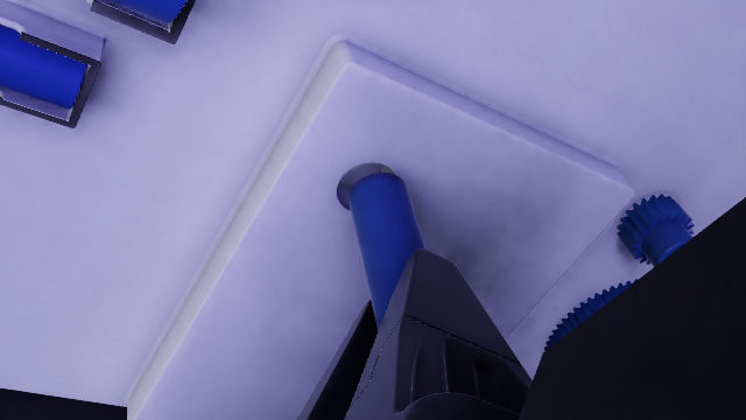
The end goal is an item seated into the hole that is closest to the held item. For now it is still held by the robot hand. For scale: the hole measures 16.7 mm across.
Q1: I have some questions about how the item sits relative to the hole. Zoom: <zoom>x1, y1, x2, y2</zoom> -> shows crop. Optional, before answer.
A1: <zoom>280, 110, 490, 320</zoom>
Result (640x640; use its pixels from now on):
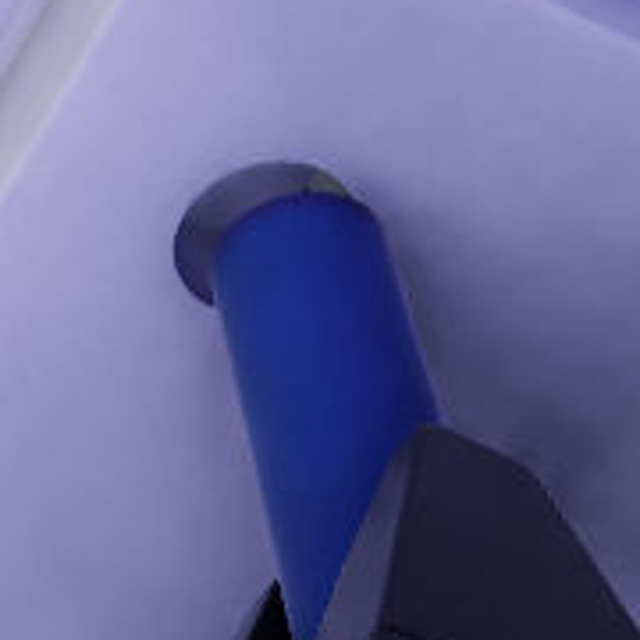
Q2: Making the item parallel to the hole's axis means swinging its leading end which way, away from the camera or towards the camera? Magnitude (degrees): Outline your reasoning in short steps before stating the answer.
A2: If it were straight, the item would be seen about 40° from end-on
It's seen about 46° from end-on
Its tail end leans 46 - 40 = 6° away from the camera, so its leading end points towards the camera
Answer: away, 6°
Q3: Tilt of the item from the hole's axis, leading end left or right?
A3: right
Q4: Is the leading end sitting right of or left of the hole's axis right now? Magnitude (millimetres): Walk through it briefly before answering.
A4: Leading end at (297, 254), hole at (267, 241)
Gap along the axis ≈ 2.6 mm
Pushed straight in, it lands at (290, 237)
Its miss has a component of 23.2 px right
Scale that way ≈ 11.22 px/mm
Offset = 23.2 / 11.22 = 2.1 mm
Answer: right, 2.1 mm
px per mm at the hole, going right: 11.2
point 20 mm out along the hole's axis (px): (320, 386)
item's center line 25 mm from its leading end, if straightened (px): (369, 442)
